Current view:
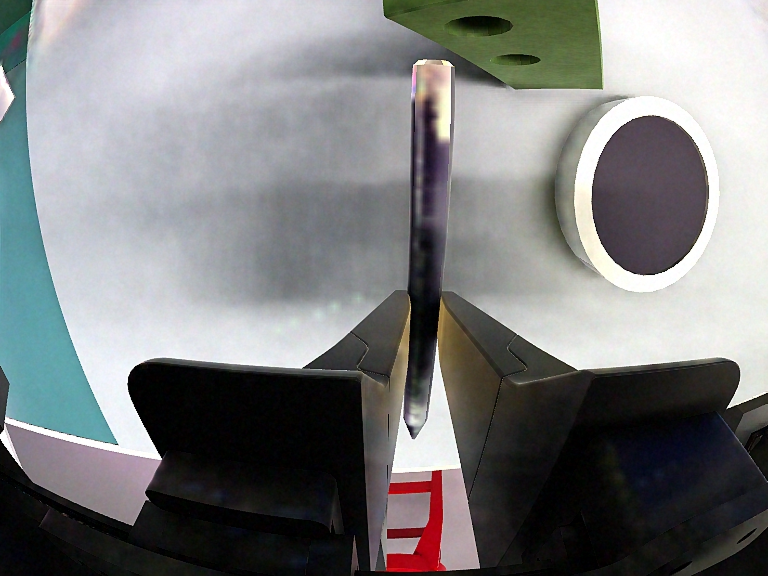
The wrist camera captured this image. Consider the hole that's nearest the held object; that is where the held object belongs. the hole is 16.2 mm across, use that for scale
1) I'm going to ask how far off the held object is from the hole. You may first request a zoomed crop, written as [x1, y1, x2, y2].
[270, 0, 580, 310]
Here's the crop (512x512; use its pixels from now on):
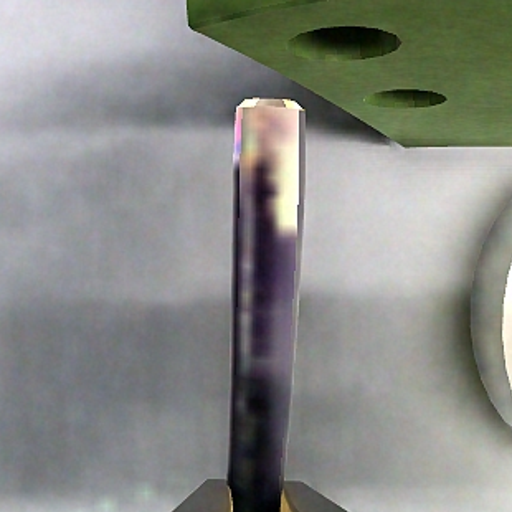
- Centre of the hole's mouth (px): (343, 44)
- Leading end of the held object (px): (270, 101)
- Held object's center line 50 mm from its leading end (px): (258, 429)
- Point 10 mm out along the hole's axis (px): (349, 110)
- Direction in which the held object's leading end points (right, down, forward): [0.00, -0.88, -0.47]
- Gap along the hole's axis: 8.4 mm
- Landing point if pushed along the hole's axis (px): (265, 46)
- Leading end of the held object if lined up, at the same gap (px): (348, 99)
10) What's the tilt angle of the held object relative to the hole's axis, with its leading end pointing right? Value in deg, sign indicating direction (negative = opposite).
6
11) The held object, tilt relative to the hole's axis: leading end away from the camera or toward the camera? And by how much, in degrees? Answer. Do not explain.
Toward, 7°
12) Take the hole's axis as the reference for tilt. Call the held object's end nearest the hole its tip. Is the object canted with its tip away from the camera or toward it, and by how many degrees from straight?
Tip toward the camera, 7°
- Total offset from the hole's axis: 10.8 mm
